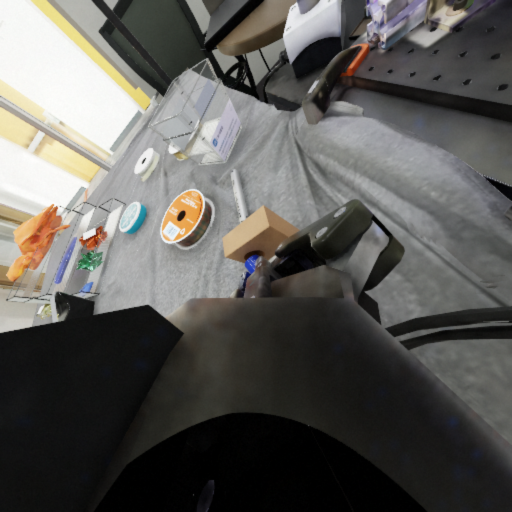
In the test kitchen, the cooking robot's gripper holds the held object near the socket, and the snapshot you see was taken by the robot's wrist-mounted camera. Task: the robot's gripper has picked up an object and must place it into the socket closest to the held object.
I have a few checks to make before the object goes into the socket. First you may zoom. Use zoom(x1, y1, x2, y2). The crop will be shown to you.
zoom(200, 210, 300, 310)
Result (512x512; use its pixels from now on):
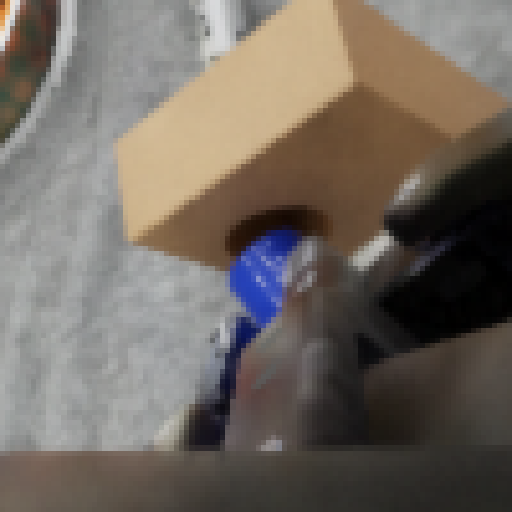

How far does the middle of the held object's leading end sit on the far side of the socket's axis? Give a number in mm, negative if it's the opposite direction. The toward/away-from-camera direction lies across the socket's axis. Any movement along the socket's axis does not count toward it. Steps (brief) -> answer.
Leading end at (265, 262), socket at (279, 236)
Gap along the axis ≈ 5.5 mm
Pushed straight in, it lands at (260, 237)
Its miss has a component of 3.1 px nearer to the camera
Scale that way ≈ 2.52 px/mm
Offset = 3.1 / 2.52 = 1.2 mm
So: -1.2

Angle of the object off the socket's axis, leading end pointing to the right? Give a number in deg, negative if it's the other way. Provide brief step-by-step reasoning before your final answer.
Leading end at (265, 262)
10 mm back along its center line: (295, 299)
If it were straight, that would be at (275, 309)
The difference has a component of 22.0 px to the right
At about 5.48 px/mm, that's 22.0 / 5.48 = 4.0 mm
Its rear end leans asin(4.0 / 10) = 24° that way, so its leading end points to the left
So: -24
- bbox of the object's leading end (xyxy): [227, 228, 302, 294]
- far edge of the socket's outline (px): (284, 260)
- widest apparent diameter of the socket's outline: 109 px
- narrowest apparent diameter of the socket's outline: 52 px
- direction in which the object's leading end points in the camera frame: [-0.56, -0.66, 0.50]
